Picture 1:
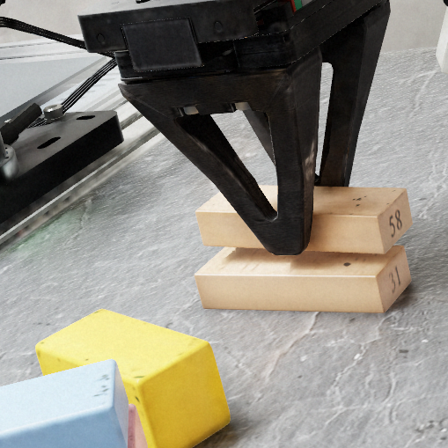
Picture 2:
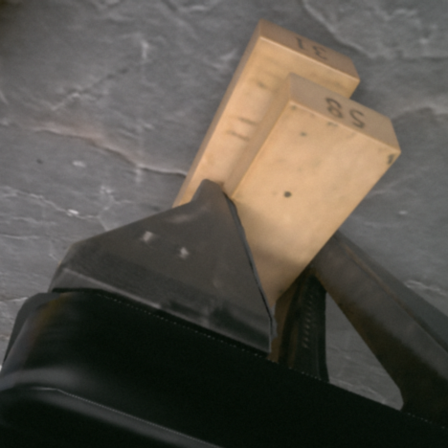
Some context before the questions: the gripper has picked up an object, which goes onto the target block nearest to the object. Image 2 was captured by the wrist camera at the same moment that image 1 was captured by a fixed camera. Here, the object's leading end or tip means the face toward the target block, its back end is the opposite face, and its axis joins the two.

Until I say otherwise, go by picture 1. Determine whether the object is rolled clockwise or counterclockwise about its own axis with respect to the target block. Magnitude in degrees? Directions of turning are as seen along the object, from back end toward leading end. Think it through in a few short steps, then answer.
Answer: Across its leading end, its midline runs from x=219, y=232 to x=399, y=239
Matched to the target block, that would run from x=218, y=233 to x=400, y=238
So it's rolled about 1° clockwise
So: clockwise, 1 deg
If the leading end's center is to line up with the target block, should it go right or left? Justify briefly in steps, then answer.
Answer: Leading end at x=306, y=235, target block at x=296, y=259
Gap along the axis ≈ 6.3 mm
Pushed straight on, it lands at x=310, y=251
Its miss has a component of 15.0 px right
Scale that way ≈ 2.77 px/mm
Offset = 15.0 / 2.77 = 5.4 mm
So: left
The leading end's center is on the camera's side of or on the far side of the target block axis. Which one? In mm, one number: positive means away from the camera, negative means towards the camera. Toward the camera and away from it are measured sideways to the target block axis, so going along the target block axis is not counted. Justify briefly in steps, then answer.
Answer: Picture 1: leading end at x=306, y=235, target block at x=296, y=259
Picture 2: leading end at x=257, y=218, target block at x=237, y=189
Let g be the gap along the axis, d the offset away from picture 1's camera, and s the offset to the right in picture 1
s ≈ 5.4 mm
In picture 1 it looks 7.5 mm out along the axis: 0.92 g + 0.39 d = 7.5
In picture 2 it looks 5.6 mm across the axis (right is positive): 0.98 d + 0.21 s = 5.6
Solving: g = 6.2 mm, d = 4.6 mm
So: 4.6
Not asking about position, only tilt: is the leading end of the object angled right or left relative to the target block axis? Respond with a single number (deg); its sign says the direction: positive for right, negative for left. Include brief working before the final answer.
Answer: Leading end at x=306, y=235
10 mm back along its center line: x=301, y=210
If it were straight, that would be at x=300, y=210
The difference has a component of 0.8 px right
At about 2.79 px/mm, that's 0.8 / 2.79 = 0.3 mm
Its back end leans asin(0.3 / 10) = 2° that way, so its leading end points left
So: -2
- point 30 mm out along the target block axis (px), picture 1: x=278, y=183
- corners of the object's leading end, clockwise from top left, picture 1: x=202, y=246, x=236, y=218, x=413, y=224, x=385, y=254
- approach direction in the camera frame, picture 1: [0.22, 0.92, 0.34]
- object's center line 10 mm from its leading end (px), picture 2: x=255, y=243
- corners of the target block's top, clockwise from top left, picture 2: x=259, y=32, x=364, y=79, x=223, y=295, x=147, y=267
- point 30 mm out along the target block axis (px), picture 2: x=231, y=264
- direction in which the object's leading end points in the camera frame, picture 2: [0.16, -0.63, 0.76]
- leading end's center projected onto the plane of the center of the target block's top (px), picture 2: x=257, y=204
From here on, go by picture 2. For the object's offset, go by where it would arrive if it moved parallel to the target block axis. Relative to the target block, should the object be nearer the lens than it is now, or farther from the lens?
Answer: Nearer
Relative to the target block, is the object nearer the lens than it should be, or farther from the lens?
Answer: Farther
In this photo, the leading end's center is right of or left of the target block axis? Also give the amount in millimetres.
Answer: right, 5.4 mm
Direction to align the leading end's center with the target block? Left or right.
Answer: left
